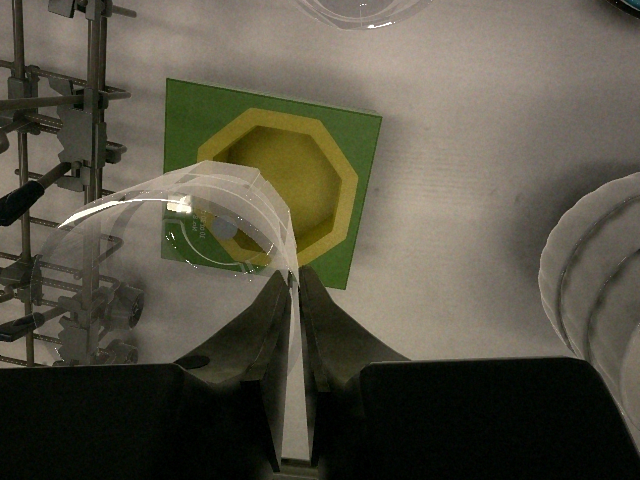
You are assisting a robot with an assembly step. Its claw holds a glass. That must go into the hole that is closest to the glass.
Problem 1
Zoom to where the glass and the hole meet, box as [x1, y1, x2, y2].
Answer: [90, 80, 420, 410]
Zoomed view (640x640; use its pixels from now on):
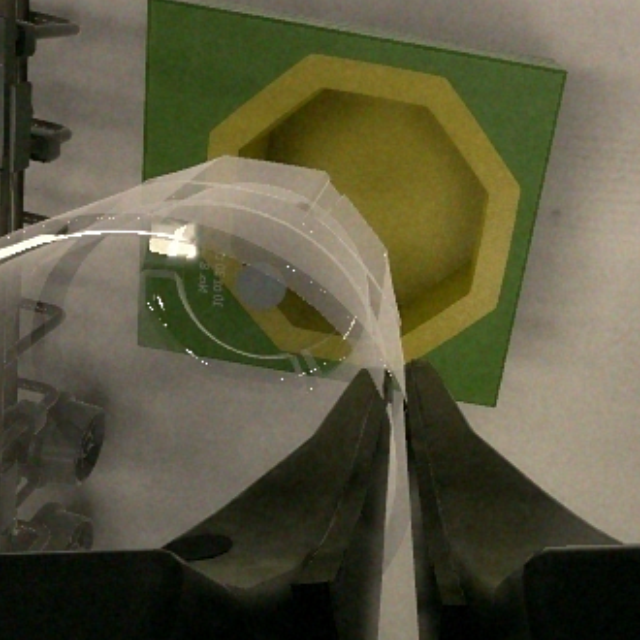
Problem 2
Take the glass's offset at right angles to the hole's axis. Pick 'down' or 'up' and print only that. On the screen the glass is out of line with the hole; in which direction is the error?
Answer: down
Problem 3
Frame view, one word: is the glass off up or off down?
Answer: down
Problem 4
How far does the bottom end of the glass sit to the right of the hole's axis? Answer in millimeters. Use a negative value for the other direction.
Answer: -22.1
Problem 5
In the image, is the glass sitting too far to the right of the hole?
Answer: No
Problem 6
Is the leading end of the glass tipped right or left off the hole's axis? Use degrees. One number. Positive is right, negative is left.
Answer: -4
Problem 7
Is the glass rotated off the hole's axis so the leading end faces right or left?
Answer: left
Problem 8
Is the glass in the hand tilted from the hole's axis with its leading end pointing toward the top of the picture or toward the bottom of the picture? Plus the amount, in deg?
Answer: 1 deg up
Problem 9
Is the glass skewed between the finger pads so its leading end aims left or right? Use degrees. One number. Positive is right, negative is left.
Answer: 2
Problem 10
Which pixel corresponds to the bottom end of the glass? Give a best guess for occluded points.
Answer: (265,277)
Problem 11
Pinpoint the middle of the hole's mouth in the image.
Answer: (357,223)
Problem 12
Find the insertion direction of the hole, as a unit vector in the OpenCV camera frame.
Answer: [0.05, -0.36, 0.93]
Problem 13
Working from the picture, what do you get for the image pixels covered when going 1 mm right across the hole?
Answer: 3.6
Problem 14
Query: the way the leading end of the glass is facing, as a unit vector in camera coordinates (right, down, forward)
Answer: [-0.01, -0.38, 0.93]
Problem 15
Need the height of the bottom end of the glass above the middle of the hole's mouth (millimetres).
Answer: 16.6
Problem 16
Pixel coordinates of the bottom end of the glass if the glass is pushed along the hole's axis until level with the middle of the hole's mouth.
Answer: (280,258)
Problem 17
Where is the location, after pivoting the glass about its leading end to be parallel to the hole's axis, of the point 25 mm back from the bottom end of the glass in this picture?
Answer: (237,311)
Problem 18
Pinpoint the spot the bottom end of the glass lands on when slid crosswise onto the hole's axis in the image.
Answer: (347,239)
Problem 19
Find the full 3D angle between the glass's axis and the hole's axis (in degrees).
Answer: 4
